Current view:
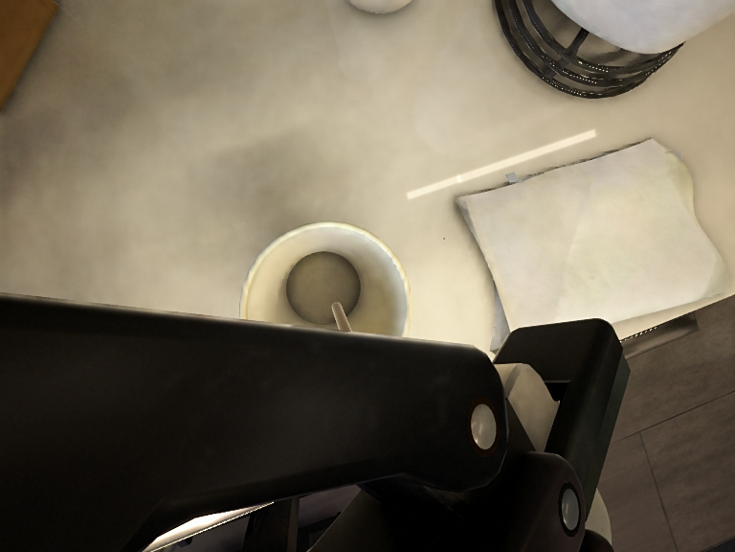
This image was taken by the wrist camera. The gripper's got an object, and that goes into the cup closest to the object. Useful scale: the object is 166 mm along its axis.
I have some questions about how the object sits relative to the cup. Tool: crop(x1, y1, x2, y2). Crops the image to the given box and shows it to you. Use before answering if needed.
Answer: crop(190, 190, 490, 490)
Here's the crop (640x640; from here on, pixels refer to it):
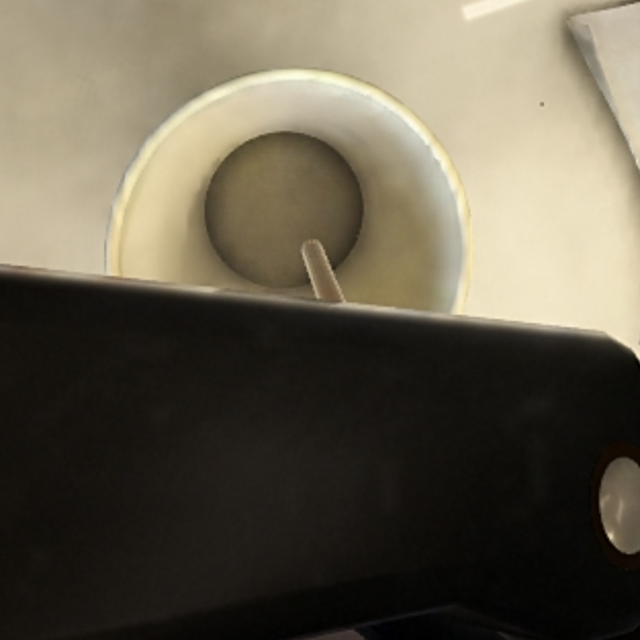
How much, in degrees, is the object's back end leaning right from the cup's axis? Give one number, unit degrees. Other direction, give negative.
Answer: 2
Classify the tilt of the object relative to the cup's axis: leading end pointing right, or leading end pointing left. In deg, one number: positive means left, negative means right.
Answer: 2
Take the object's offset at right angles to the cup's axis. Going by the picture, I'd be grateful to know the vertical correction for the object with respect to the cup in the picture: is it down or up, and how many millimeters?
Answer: Down, 1.5 mm
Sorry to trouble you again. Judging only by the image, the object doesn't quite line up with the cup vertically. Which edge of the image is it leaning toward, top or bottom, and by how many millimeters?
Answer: Top, 1.5 mm
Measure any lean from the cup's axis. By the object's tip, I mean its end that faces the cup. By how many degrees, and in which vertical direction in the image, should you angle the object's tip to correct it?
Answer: 7° down
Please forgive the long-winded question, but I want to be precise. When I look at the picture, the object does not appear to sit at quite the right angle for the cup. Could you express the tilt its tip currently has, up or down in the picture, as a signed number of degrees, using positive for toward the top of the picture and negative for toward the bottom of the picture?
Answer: +7°
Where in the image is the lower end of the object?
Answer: [311, 248]
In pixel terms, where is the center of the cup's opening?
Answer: [293, 251]
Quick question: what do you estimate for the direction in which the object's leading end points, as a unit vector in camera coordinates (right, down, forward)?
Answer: [-0.16, -0.17, 0.97]
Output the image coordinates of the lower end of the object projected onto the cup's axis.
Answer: [293, 254]
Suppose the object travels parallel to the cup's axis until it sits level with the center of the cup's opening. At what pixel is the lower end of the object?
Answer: [310, 245]
